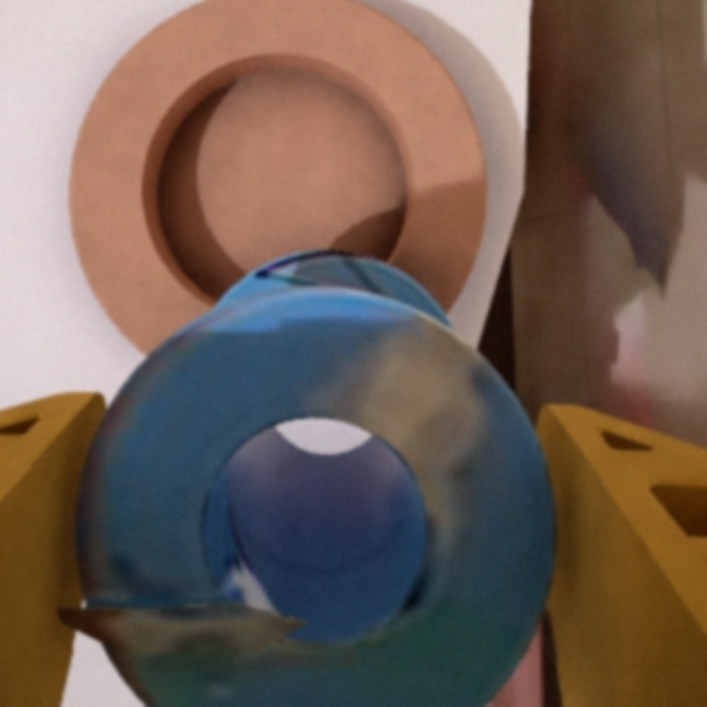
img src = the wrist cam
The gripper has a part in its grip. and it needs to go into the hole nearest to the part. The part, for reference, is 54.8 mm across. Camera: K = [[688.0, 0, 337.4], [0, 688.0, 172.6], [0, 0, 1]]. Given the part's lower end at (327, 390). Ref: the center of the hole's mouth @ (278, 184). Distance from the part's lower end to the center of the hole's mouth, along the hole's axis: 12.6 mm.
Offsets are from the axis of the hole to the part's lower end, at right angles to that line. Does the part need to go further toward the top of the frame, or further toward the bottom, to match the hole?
Further toward the top

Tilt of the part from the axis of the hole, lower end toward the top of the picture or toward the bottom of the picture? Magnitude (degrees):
6° up

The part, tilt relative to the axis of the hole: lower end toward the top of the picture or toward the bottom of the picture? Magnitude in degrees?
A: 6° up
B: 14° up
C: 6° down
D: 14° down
A

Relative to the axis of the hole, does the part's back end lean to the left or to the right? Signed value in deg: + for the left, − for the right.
1
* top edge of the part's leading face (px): (327, 249)
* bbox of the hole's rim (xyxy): [142, 53, 414, 324]
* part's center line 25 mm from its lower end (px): (323, 433)
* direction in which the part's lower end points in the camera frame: [0.01, 0.04, 1.00]
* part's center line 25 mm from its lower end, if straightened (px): (326, 417)
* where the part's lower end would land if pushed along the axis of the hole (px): (327, 380)
